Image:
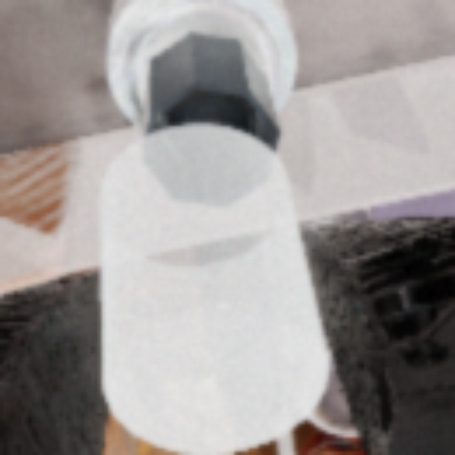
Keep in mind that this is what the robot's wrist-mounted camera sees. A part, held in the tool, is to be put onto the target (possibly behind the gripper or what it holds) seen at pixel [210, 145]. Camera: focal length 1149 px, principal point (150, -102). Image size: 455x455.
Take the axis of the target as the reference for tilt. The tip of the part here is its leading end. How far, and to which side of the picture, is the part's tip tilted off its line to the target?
2° to the left

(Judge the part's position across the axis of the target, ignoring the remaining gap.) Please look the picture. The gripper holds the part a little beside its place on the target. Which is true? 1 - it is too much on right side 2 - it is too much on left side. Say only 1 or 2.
2

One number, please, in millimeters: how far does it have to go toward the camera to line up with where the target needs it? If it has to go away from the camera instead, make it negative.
-3 mm

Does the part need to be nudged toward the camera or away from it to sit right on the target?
Away from it

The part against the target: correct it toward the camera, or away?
away

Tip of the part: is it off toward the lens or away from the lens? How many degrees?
Toward the lens, 15°
